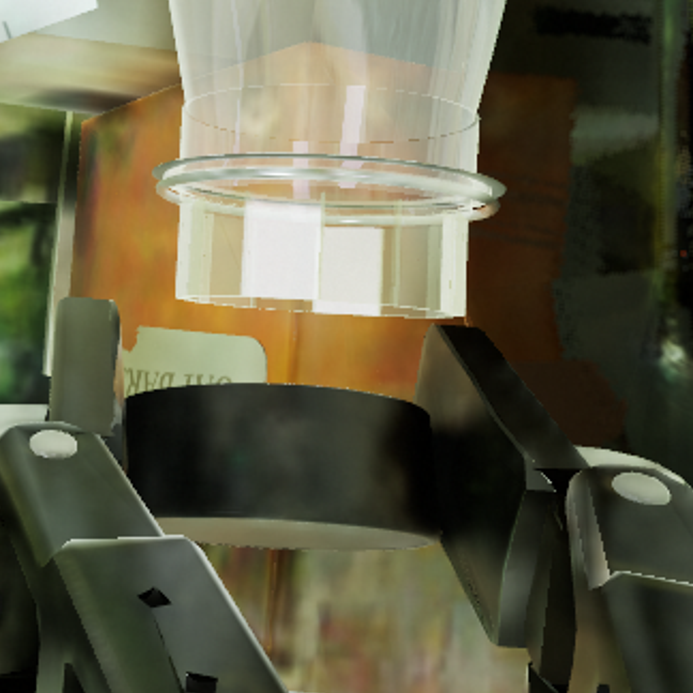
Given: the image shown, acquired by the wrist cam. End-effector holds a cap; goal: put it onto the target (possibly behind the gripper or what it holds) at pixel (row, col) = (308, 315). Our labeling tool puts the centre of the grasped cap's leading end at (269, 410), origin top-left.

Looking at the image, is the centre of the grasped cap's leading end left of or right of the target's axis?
left
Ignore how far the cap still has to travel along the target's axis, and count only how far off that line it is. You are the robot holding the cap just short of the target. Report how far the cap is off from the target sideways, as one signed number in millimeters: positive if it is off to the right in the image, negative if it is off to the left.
-4.8 mm
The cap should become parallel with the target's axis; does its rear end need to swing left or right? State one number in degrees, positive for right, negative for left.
-4
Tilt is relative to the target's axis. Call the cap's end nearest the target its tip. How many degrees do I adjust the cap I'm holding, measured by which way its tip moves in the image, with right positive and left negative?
4°
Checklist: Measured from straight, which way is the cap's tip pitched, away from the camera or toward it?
The tip is pitched 11° away from the camera.
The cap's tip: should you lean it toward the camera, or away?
toward
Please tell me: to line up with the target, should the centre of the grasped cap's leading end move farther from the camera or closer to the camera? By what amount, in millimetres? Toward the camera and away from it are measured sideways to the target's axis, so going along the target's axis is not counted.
Hard to tell from this view: somewhere between 18.0 mm closer and 3.0 mm farther. A closer look or another angle would help.
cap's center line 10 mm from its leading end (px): (270, 492)
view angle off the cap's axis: 80°
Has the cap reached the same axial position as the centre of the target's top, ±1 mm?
no
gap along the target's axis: 12.8 mm
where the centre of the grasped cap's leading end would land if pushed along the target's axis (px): (275, 308)
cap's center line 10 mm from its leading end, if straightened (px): (264, 491)
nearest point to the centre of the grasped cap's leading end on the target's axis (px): (309, 416)
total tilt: 12°
